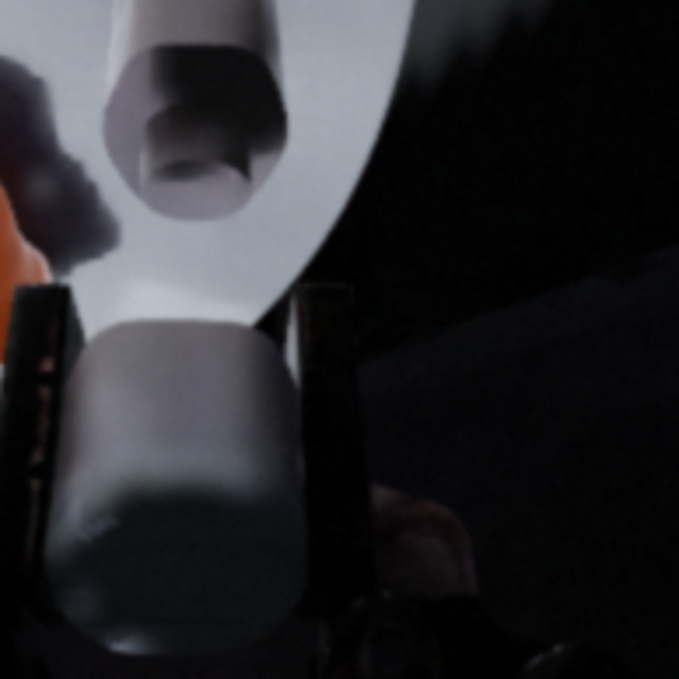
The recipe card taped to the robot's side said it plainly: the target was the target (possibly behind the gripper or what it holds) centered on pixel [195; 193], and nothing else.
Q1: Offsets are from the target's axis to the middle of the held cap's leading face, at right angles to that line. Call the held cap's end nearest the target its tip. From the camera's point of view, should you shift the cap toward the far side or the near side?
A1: The far side
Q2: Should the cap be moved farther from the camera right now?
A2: Yes
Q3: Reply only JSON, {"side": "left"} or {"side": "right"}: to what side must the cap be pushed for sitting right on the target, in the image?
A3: {"side": "right"}
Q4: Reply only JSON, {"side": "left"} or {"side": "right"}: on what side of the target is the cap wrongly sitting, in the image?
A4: {"side": "left"}
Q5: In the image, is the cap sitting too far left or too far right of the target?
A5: Left
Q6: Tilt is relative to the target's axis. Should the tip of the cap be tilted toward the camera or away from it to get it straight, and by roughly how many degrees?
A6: Toward the camera, 10.0°
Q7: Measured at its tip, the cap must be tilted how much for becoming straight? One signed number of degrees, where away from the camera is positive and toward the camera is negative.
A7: -10.0°
